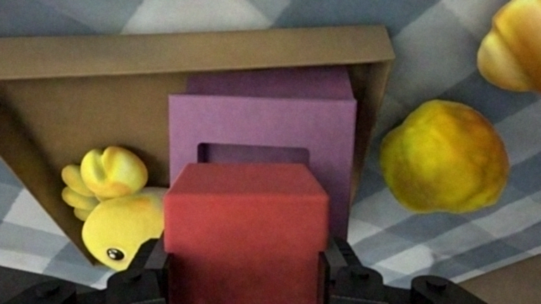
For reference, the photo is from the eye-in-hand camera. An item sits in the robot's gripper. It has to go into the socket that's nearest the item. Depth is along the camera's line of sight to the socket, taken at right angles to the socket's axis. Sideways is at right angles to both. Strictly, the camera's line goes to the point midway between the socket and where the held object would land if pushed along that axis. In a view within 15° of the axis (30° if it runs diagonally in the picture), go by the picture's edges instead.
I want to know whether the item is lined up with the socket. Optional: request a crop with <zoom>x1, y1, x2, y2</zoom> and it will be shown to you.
<zoom>140, 74, 370, 304</zoom>
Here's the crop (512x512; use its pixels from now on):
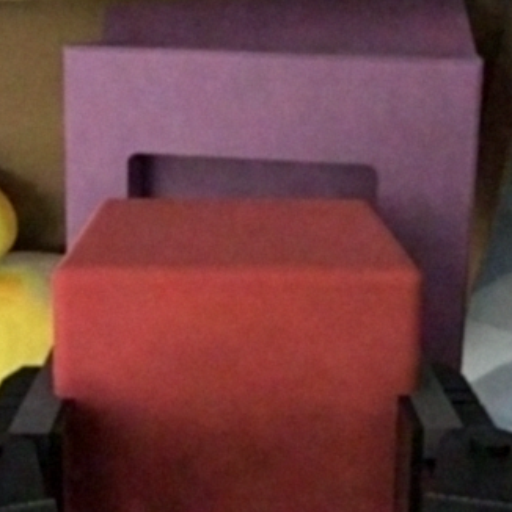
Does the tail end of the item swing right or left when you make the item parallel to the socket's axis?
Left
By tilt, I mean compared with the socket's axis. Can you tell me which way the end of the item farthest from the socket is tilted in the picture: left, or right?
Right
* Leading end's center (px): (234, 327)
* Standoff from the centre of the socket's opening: 16 mm
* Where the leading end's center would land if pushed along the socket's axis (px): (248, 301)
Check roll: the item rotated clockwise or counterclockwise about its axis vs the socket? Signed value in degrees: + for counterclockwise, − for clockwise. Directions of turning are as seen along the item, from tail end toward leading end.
0
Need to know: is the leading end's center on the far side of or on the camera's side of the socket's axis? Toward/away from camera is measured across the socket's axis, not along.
Far side
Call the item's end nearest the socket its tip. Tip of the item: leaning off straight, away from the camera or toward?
Away
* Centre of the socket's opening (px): (247, 282)
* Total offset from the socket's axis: 4 mm
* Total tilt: 12°
